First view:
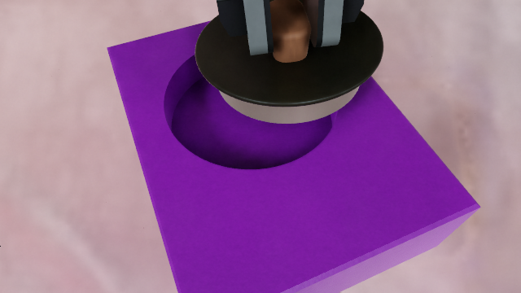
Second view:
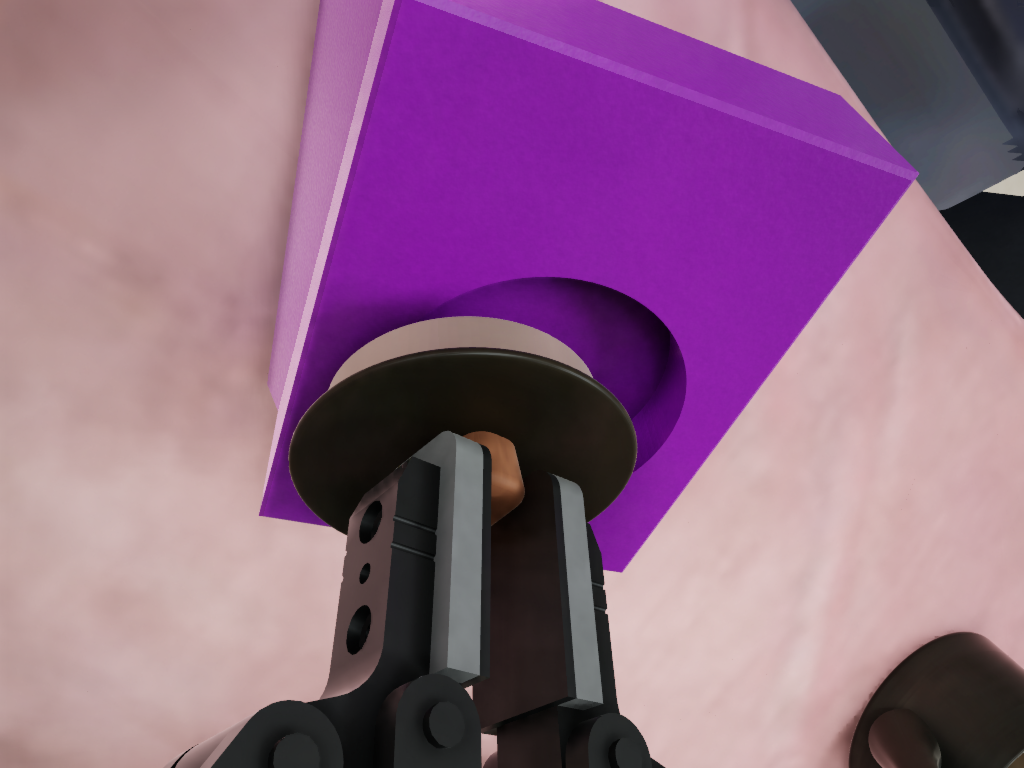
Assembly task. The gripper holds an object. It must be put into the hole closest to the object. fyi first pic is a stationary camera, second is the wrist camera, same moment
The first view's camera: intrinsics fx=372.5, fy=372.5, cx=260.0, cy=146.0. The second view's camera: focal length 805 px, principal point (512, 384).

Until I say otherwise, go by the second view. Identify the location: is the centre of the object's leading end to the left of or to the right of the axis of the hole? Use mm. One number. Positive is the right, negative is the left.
-13.0
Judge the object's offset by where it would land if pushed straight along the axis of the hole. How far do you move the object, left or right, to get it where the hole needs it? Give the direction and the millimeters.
13.0 mm right
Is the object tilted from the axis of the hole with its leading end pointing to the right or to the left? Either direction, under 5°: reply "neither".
neither
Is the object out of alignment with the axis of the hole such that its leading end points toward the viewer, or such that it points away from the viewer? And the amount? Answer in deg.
7.0° toward
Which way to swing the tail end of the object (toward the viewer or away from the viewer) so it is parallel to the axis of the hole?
Toward
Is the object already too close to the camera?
Yes
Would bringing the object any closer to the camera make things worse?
Yes
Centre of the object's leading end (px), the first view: (287, 73)
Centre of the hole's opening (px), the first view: (251, 95)
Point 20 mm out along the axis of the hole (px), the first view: (250, 51)
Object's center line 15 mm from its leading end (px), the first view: (287, 35)
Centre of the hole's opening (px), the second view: (531, 407)
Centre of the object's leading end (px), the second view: (463, 412)
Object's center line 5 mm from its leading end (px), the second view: (464, 433)
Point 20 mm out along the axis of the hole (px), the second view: (544, 485)
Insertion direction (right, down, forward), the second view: [-0.09, -0.66, 0.75]
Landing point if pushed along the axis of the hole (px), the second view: (462, 394)
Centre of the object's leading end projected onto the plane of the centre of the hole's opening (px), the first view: (287, 83)
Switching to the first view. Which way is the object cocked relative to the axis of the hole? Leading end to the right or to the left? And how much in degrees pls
4.5° right
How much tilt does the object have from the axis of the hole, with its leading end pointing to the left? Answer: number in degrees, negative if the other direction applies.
-4.5
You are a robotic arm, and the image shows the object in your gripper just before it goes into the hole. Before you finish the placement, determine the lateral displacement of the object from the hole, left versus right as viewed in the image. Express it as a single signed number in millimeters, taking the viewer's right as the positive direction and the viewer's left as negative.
+12.6 mm
